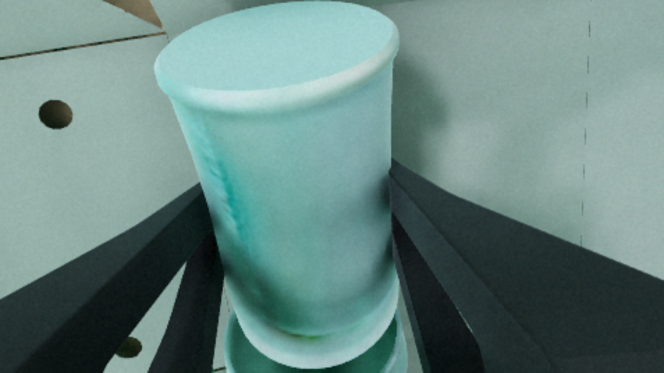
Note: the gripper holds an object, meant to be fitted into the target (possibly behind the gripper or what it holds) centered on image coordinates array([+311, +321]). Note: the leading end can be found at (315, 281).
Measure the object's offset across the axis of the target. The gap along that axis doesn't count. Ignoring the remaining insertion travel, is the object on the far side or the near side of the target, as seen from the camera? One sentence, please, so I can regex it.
It is on the far side.
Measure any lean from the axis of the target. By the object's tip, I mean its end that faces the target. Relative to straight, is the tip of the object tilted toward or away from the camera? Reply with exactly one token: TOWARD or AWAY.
AWAY
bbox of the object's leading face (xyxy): [235, 220, 398, 369]
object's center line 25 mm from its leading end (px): (305, 217)
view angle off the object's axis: 38°
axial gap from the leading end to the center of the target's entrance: 1.03 cm
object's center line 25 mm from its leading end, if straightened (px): (304, 206)
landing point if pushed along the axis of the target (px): (320, 310)
